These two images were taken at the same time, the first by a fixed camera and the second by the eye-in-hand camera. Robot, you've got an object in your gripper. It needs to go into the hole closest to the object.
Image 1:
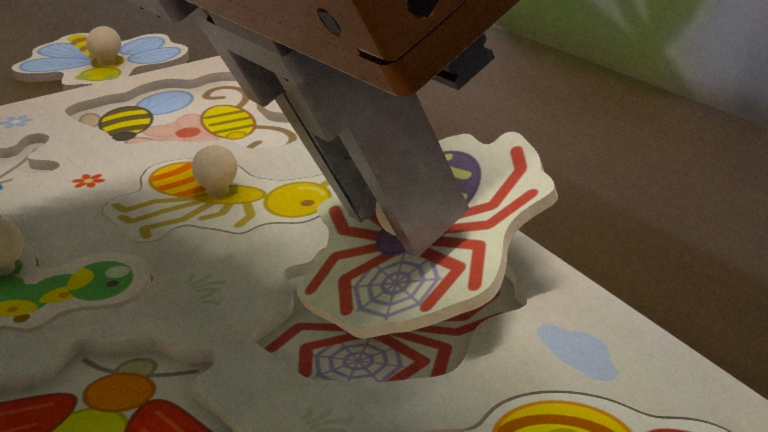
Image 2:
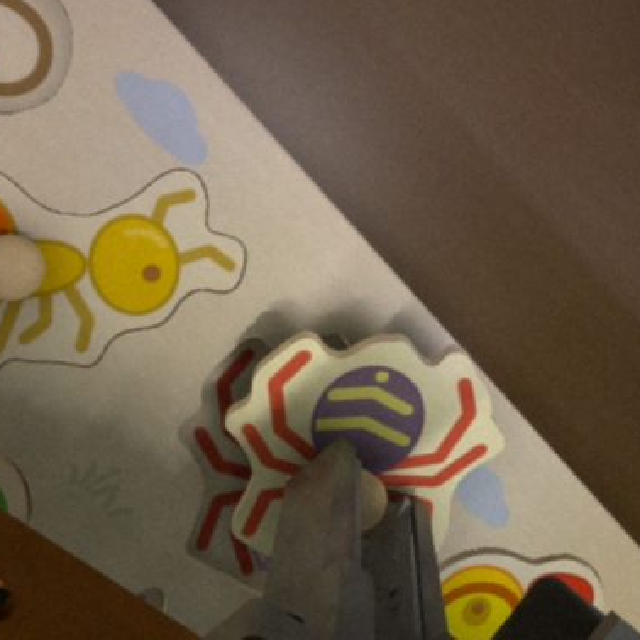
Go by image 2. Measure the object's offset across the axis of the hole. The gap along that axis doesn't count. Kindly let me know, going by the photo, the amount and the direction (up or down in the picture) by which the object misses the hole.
Up, 7 mm
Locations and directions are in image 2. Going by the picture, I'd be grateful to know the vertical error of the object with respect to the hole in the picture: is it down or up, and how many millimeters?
Up, 7 mm
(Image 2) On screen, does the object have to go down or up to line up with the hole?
Down
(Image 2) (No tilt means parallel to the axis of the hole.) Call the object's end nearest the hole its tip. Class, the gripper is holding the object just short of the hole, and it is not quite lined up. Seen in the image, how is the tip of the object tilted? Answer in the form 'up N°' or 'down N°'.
up 14.8°
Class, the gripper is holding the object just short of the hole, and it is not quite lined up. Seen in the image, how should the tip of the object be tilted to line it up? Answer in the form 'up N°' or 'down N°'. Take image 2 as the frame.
down 14.8°
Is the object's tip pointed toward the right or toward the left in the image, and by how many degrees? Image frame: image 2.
Toward the right, 14.1°
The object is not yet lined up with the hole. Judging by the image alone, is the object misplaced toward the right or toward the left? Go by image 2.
Toward the right
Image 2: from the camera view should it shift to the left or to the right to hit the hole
to the left
